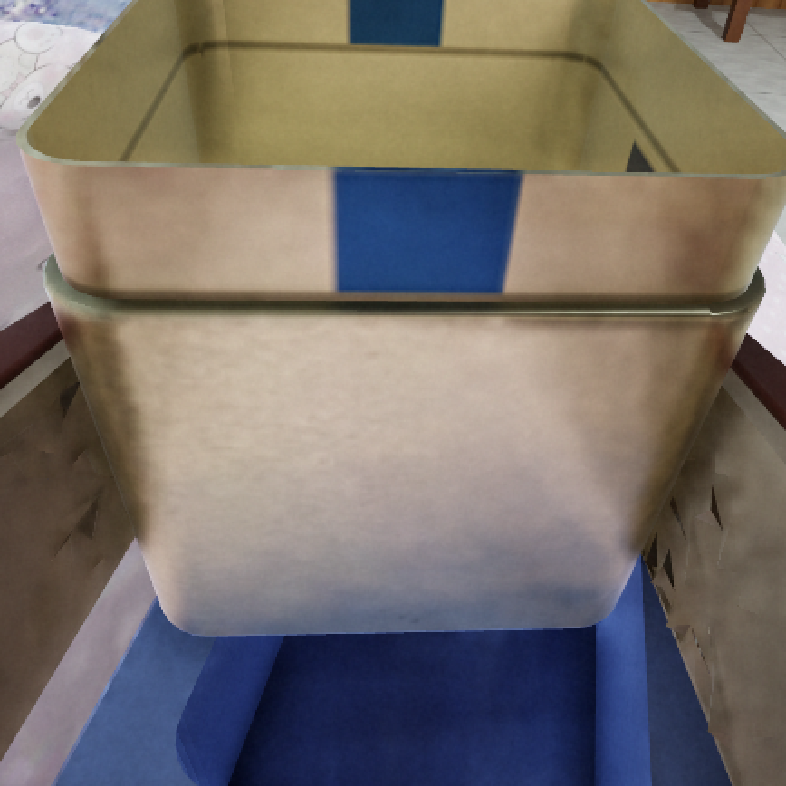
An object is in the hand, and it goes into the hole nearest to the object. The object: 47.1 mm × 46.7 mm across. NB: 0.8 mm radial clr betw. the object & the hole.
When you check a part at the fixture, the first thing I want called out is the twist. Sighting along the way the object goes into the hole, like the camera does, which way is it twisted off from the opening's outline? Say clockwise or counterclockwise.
counterclockwise
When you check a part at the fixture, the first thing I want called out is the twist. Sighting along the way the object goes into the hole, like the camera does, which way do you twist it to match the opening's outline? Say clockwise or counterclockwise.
clockwise
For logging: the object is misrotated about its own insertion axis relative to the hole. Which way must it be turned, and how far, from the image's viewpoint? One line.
clockwise 15 degrees
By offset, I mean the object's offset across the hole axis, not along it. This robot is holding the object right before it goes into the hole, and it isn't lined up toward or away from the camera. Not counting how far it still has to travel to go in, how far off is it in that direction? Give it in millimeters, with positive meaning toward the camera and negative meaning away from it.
-12.6 mm
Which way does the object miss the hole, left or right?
left
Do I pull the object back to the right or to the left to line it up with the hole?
right
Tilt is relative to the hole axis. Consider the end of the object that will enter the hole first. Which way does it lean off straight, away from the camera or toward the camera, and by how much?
Away from the camera, 2°
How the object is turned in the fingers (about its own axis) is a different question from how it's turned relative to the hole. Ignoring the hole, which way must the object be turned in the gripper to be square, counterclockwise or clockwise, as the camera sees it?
It must be turned clockwise in the gripper.
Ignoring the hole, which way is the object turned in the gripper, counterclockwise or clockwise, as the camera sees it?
It's turned counterclockwise in the gripper.
